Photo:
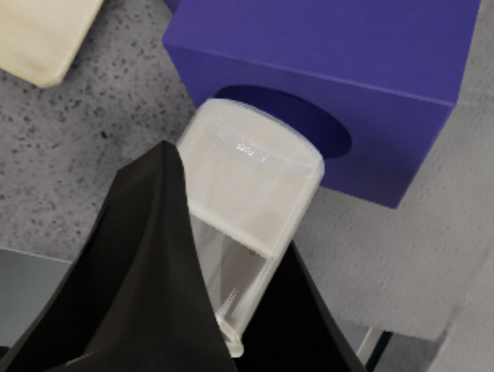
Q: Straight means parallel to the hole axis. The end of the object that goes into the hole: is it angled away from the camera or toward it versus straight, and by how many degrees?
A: Toward the camera, 6.8°

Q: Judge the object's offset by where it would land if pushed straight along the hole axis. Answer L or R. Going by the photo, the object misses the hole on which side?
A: L

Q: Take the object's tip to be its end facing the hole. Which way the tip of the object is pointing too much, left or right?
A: It points too much to the right.
